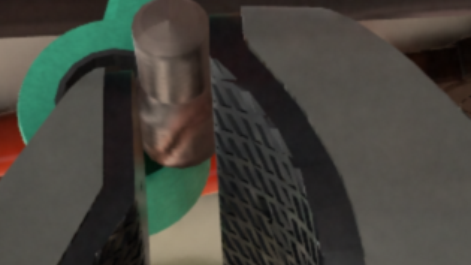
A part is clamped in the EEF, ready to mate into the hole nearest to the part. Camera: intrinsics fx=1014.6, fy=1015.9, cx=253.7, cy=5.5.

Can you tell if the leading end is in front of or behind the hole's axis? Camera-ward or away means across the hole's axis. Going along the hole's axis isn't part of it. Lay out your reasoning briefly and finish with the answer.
Leading end at (182, 136), hole at (112, 97)
Gap along the axis ≈ 0.8 mm
Pushed straight in, it lands at (182, 140)
Its miss has a component of 54.8 px toward the viewer
Scale that way ≈ 8.16 px/mm
Offset = 54.8 / 8.16 = 6.7 mm
Answer: In front
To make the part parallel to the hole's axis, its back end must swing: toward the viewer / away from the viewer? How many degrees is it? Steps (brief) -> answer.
If it were straight, the part would be seen about 26° from end-on
It's seen about 32° from end-on
Its back end leans 32 - 26 = 6° away from the viewer, so its leading end points toward the viewer
Answer: Toward, 6 deg
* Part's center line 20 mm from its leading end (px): (169, 21)
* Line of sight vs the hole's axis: 29 deg
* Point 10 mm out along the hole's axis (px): (101, 51)
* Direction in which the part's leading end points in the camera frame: [0.00, 0.63, 0.78]
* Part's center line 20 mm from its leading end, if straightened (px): (171, 39)
